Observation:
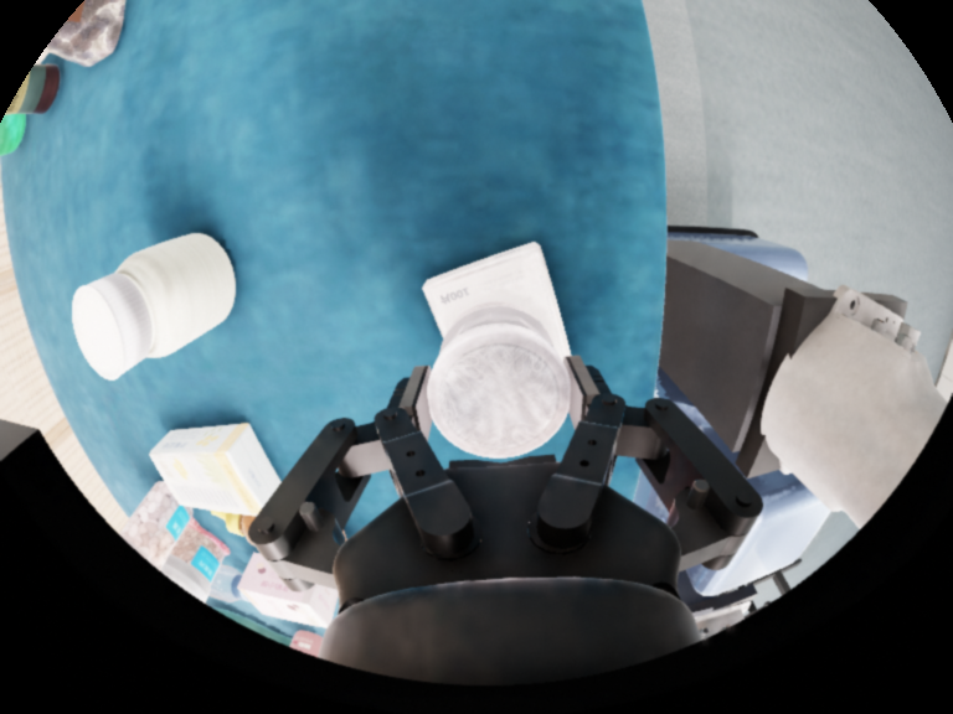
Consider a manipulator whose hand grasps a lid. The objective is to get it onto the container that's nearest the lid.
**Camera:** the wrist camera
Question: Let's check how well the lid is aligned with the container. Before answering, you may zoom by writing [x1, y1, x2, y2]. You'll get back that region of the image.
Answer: [360, 250, 630, 520]
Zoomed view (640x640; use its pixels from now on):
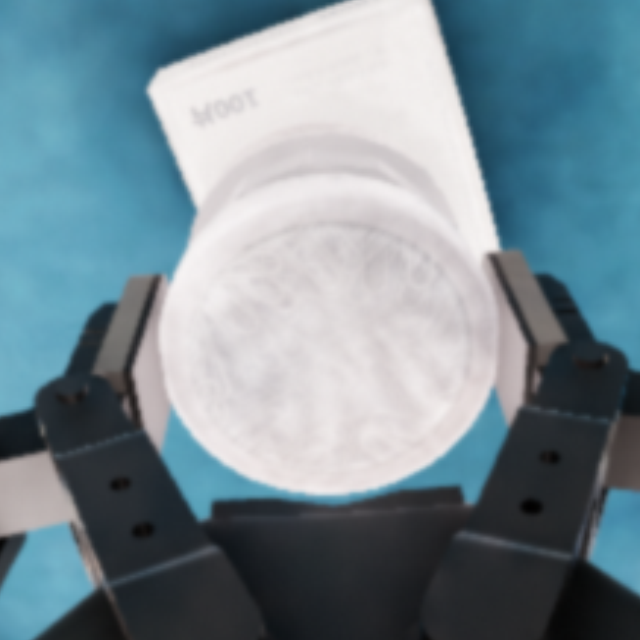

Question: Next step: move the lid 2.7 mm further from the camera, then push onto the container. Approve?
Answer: Not yet. Swing the lid's back end 5° further from the camera, pivoting on its leading end. Then make that move, and push it straight on.

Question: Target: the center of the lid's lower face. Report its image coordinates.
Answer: (329,333)

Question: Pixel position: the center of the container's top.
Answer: (327,283)

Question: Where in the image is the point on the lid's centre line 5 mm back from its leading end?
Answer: (329,345)

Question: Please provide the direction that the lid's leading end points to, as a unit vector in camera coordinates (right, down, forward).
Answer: [0.03, -0.36, 0.93]

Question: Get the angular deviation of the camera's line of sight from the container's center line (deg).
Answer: 28°

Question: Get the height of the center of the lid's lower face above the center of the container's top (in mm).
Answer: 25.5 mm

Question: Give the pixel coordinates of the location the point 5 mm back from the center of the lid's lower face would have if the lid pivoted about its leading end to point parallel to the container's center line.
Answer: (330,347)

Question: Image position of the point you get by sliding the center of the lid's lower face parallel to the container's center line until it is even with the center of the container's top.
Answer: (323,272)
